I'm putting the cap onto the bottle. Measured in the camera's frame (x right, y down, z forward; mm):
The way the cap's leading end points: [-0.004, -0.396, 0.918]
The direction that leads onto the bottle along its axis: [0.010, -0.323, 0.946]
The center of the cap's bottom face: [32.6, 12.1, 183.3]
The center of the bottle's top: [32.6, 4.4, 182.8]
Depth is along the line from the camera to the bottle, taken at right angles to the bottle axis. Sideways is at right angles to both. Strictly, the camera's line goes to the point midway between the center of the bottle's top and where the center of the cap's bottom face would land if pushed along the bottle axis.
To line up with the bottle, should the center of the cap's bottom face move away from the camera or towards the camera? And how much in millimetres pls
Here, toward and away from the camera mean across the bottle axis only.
7 mm towards

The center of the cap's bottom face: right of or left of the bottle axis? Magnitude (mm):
3 mm left

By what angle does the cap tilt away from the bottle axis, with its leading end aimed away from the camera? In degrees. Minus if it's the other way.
-4
